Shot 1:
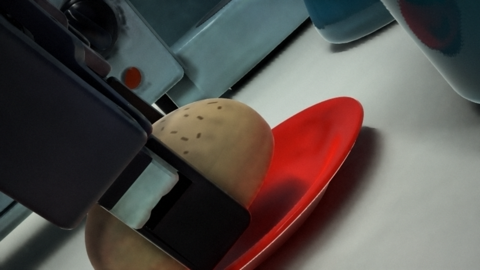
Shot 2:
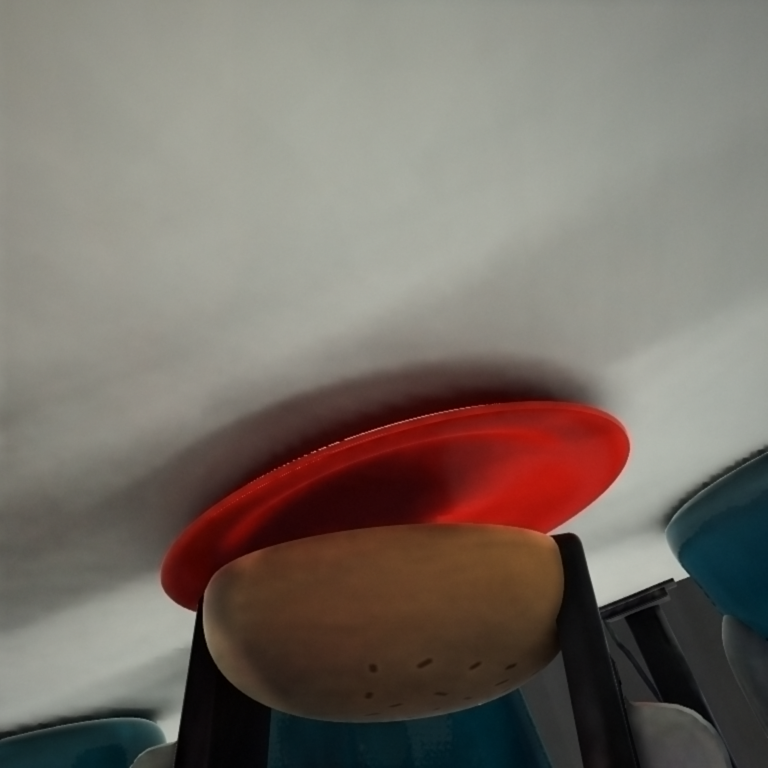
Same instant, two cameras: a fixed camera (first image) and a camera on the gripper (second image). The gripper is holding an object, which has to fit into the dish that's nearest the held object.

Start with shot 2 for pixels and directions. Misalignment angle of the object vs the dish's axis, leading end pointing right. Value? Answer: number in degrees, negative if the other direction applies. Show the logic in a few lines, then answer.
Leading end at (390, 573)
20 mm back along its center line: (399, 687)
If it were straight, that would be at (422, 682)
The difference has a component of 23.3 px left
At about 5.67 px/mm, that's 23.3 / 5.67 = 4.1 mm
Its tail end leans asin(4.1 / 20) = 12° that way, so its leading end points right
So: 12

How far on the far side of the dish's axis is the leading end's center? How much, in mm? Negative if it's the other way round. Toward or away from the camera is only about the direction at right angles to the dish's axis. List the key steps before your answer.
Shot 2: leading end at (390, 573), dish at (400, 535)
Shot 1: leading end at (193, 205), dish at (232, 205)
Let g be the gap along the axis, d the offset away from shot 2's camera, and s the offset to the right in shot 2
s ≈ -4.3 mm
In shot 2 it looks 6.1 mm out along the axis: 0.96 g + 0.29 d = 6.1
In shot 1 it looks -9.0 mm across the axis (right is positive): 0.96 d + 0.28 s = -9.0
Solving: g = 8.8 mm, d = -8.1 mm
So: -8.1
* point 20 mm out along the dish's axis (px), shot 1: (190, 158)
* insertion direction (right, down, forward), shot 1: [0.64, 0.74, 0.19]
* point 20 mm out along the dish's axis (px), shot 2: (430, 631)
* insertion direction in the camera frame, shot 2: [-0.28, -0.81, 0.51]
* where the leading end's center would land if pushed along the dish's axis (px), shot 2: (377, 530)
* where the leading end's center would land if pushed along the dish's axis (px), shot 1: (211, 226)
